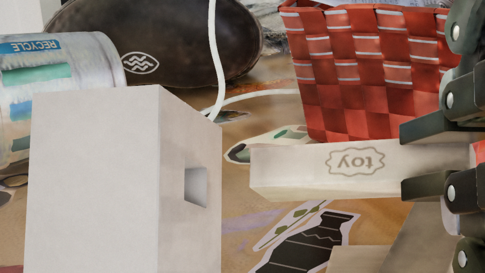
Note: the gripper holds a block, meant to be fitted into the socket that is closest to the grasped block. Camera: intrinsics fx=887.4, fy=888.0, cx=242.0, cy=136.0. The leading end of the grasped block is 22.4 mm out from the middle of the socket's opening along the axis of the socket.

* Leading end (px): (260, 175)
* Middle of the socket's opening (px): (195, 183)
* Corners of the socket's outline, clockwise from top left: (184, 156), (206, 167), (206, 208), (184, 200)
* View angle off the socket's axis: 71.5 degrees
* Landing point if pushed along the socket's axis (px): (201, 177)
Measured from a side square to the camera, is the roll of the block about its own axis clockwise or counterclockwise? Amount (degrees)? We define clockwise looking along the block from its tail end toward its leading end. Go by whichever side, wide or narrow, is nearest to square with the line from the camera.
Clockwise, 14.5 degrees
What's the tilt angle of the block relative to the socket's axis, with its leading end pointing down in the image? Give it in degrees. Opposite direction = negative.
0.6
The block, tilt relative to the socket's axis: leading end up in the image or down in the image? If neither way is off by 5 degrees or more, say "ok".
ok
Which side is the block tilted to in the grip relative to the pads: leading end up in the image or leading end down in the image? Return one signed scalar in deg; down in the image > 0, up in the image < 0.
1.0
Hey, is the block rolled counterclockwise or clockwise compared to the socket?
Clockwise
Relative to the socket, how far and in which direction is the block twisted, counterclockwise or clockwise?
It's twisted 5.1° clockwise.
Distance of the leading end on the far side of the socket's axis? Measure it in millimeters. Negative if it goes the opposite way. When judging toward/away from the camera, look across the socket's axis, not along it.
6
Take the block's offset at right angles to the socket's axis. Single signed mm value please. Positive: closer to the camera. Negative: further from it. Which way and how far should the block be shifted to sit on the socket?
6
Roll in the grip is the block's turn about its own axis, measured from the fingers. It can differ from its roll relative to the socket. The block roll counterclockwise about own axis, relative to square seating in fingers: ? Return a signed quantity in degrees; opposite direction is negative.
-8.6
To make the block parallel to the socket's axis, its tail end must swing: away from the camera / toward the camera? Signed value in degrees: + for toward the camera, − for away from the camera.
-3.7
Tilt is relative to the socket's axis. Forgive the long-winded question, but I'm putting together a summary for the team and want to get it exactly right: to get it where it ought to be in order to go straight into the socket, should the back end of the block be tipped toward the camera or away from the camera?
Away
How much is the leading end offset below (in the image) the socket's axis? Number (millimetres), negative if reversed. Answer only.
-2
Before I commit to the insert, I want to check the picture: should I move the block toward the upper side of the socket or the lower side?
Move it toward the lower side in the picture.
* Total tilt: 3.8 degrees
